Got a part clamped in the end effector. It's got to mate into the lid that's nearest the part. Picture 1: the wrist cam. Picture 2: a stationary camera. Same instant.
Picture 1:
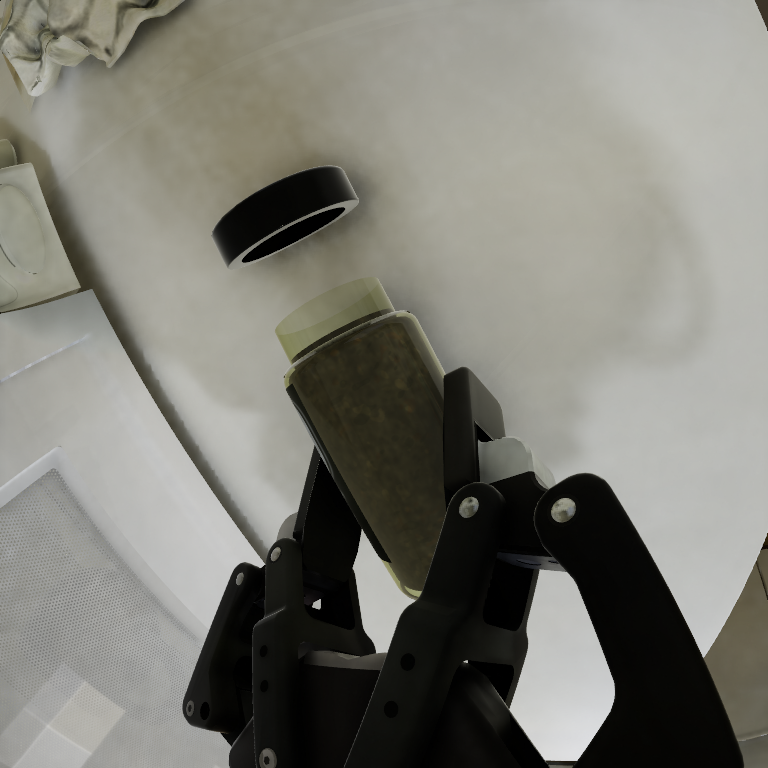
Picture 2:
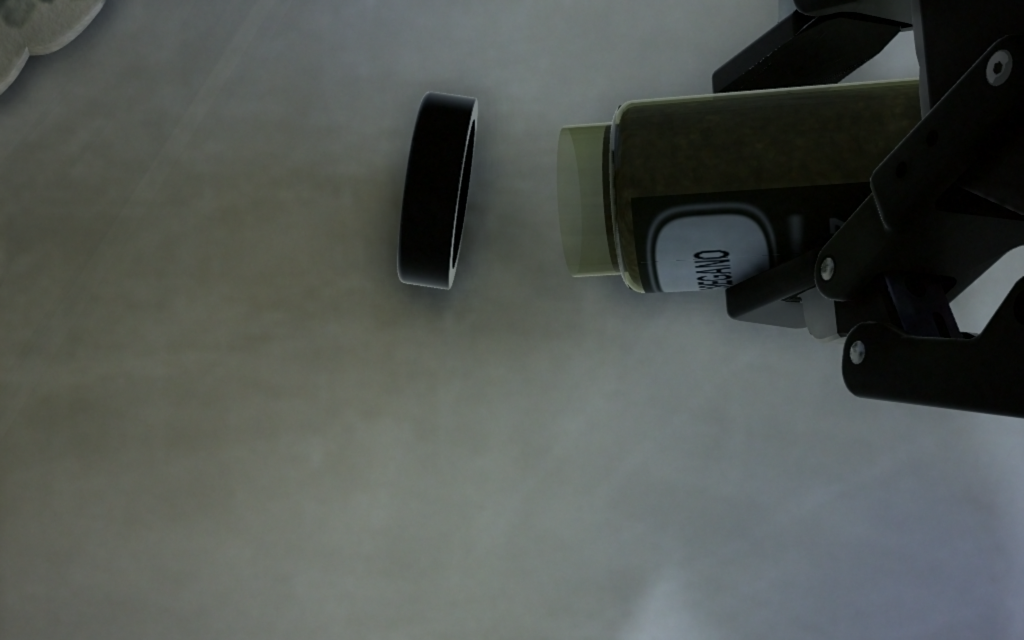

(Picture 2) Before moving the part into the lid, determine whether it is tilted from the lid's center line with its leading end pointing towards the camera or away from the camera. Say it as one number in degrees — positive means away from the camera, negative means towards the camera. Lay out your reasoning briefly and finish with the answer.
If it were straight, the part would be seen about 91° from end-on
It's seen about 81° from end-on
Its back end leans 91 - 81 = 10° towards the camera, so its leading end points away from the camera
=> +10

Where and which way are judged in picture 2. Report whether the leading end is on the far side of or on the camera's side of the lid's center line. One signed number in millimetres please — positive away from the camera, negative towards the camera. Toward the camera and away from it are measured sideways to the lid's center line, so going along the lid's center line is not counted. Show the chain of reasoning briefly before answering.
Picture 2: leading end at (569, 201), lid at (463, 194)
Picture 1: leading end at (327, 306), lid at (293, 235)
Let g be the gap along the axis, d the offset away from picture 2's camera, and s the offset downward in picture 2
s ≈ -1.9 mm
In picture 2 it looks 24.2 mm out along the axis: 1.0 g + 0.06 d = 24.2
In picture 1 it looks -0.9 mm across the axis (right is positive): 0.78 d - 0.63 s = -0.9
Solving: g = 24.4 mm, d = -2.7 mm
=> -2.7

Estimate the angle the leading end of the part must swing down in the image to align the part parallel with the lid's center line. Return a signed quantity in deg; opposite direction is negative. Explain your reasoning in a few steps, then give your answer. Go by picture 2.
Leading end at (569, 201)
50 mm back along its center line: (791, 186)
If it were straight, that would be at (786, 233)
The difference has a component of 45.9 px up in the image
At about 4.46 px/mm, that's 45.9 / 4.46 = 10.3 mm
Its back end leans asin(10.3 / 50) = 12° that way, so its leading end points down in the image
=> -12
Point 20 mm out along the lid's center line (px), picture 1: (322, 292)
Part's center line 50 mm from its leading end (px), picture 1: (404, 455)
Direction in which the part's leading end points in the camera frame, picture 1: [-0.46, -0.89, -0.03]
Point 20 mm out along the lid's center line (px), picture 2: (549, 206)
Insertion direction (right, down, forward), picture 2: [-0.99, -0.14, 0.01]
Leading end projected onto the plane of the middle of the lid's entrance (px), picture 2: (464, 186)
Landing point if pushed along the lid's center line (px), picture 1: (290, 235)

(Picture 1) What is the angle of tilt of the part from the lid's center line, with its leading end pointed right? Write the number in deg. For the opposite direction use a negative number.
0

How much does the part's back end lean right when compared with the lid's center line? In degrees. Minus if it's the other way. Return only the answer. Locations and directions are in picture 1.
0

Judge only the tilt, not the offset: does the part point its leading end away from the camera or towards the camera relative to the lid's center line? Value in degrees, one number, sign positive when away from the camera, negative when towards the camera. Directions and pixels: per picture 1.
+15
